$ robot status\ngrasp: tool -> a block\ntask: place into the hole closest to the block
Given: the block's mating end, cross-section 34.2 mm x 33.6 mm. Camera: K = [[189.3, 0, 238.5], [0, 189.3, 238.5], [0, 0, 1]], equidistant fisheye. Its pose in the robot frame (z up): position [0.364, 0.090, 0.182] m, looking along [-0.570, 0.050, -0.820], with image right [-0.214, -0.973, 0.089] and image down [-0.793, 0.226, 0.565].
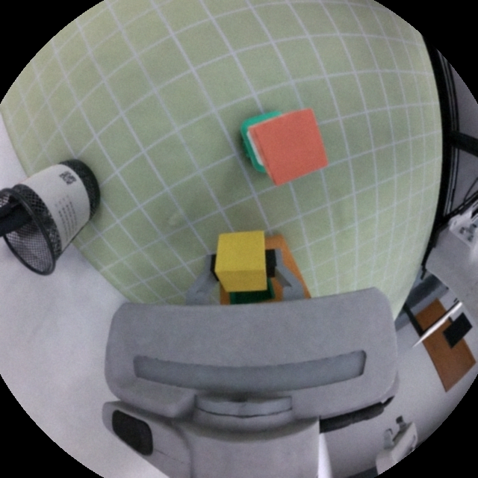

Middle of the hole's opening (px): (250, 286)
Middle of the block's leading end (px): (246, 273)
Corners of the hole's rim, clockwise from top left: (229, 276), (265, 268), (274, 297), (232, 306)
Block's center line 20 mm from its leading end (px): (243, 261)
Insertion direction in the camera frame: [0.21, 0.79, 0.57]
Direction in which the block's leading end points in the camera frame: [0.15, 0.61, 0.78]
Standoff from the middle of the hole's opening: 17.9 mm
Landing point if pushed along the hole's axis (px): (250, 286)
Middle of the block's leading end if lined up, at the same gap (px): (246, 273)
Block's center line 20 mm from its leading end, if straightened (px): (241, 256)

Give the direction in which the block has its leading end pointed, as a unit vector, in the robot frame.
[-0.96, 0.03, -0.28]

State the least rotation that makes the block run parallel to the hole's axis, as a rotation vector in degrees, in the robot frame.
[0, 16, 2]

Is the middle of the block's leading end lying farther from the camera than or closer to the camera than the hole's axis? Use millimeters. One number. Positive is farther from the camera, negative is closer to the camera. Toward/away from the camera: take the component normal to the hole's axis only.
0.0

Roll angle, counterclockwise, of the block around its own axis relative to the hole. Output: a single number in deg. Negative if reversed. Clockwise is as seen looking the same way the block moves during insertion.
-9.7

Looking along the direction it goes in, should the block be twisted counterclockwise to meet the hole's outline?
Yes.

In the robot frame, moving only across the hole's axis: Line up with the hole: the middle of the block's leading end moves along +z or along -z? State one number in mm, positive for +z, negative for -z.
0.0

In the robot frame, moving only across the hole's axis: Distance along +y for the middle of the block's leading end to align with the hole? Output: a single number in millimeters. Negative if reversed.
-0.1

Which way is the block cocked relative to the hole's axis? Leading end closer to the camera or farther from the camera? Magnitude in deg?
16.2 degrees farther

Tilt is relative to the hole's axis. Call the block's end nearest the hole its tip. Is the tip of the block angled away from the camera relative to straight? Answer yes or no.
yes

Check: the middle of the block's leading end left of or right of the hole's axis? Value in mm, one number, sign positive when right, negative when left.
-0.1
